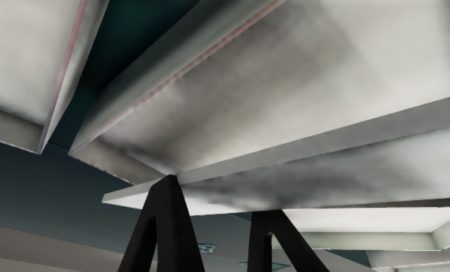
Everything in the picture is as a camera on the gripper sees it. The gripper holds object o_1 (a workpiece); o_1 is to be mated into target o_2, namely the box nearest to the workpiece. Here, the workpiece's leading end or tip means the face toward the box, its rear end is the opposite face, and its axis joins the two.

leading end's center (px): [234, 188]
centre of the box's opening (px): [255, 147]
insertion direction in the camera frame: [0.06, -0.79, 0.61]
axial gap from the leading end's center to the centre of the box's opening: 23.3 mm
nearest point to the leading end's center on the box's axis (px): [258, 189]
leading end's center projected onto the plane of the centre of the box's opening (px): [234, 146]

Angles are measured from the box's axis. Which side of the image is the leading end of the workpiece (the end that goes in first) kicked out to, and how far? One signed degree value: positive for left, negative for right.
-3°

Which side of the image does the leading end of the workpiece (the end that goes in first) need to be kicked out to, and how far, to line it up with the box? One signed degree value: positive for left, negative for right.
3°

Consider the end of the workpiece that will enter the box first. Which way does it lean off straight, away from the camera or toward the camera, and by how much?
Toward the camera, 13°

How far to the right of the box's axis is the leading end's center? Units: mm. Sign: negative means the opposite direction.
-10.5

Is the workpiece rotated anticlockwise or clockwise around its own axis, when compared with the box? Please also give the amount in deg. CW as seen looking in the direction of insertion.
anticlockwise, 6°

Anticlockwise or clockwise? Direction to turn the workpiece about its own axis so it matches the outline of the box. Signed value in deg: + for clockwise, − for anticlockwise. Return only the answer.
+6

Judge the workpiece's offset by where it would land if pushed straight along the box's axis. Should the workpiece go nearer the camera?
No

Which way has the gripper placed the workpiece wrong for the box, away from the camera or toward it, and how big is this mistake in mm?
Toward the camera, 1.7 mm.
